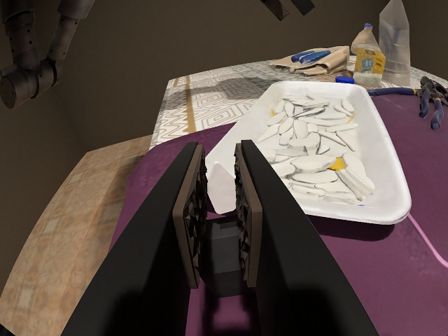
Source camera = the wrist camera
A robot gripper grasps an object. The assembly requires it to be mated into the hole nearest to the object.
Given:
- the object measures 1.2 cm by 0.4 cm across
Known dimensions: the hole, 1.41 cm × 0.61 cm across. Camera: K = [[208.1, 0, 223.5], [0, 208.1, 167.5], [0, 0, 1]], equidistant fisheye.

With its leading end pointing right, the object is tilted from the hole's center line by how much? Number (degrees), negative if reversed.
-1

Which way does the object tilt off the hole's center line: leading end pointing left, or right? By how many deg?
left, 1°

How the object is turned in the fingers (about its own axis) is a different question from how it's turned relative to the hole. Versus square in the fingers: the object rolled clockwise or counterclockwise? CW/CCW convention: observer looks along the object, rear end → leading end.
counterclockwise

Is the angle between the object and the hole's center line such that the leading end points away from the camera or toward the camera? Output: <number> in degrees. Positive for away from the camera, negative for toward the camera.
9

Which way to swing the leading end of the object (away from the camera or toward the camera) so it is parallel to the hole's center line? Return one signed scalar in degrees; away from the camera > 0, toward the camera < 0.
-9

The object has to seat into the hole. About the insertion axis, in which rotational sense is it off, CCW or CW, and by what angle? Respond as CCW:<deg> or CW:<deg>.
CCW:9

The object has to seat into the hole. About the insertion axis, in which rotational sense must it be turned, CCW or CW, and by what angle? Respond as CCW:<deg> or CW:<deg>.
CW:9
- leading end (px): (225, 210)
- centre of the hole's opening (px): (236, 223)
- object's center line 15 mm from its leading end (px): (219, 177)
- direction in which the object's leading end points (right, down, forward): [0.16, 0.95, 0.26]
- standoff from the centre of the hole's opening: 6.9 mm
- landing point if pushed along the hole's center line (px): (228, 225)
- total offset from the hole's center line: 3.2 mm
